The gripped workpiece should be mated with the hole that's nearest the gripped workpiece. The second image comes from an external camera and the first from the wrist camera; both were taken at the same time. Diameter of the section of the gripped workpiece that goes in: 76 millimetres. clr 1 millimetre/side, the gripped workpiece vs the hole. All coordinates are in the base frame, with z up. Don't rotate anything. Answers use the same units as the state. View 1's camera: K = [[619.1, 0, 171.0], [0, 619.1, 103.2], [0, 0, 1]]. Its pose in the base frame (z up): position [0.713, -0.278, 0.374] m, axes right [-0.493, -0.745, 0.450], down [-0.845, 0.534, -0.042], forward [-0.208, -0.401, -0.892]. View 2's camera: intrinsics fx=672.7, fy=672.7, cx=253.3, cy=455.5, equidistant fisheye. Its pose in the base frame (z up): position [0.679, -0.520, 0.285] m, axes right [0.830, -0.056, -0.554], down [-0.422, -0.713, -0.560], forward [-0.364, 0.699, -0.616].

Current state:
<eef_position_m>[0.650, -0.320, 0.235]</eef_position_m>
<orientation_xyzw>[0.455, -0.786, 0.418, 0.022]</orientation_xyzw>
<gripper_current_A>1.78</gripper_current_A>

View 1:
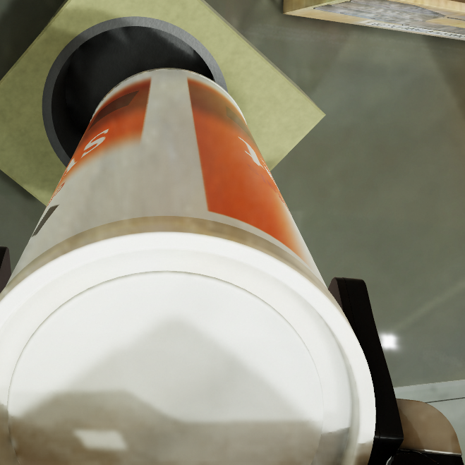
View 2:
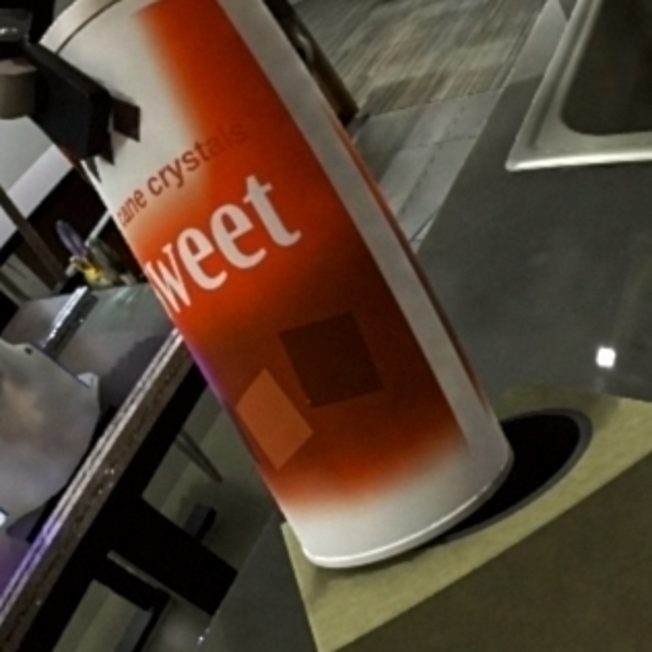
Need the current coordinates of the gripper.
[0.650, -0.320, 0.235]
